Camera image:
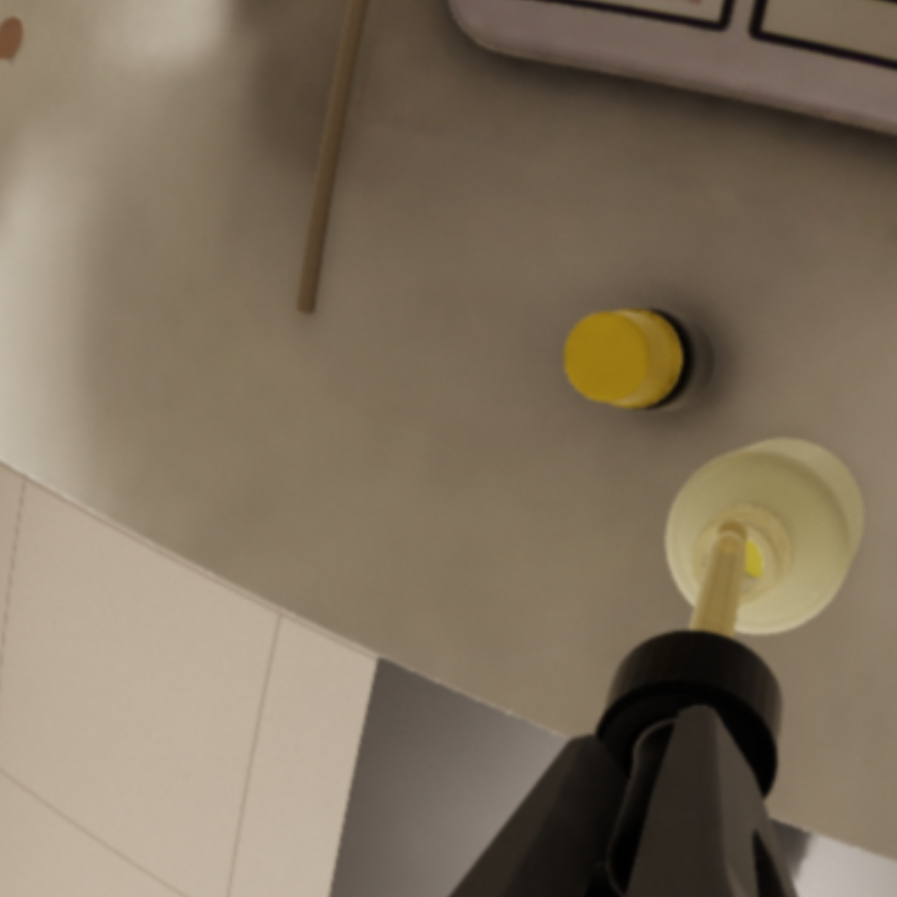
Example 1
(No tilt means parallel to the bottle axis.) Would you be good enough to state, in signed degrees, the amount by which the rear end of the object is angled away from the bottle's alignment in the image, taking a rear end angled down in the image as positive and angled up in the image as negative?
+14.6°
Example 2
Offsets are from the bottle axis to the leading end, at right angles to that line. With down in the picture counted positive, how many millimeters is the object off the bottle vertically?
-7 mm
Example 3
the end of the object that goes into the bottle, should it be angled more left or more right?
right
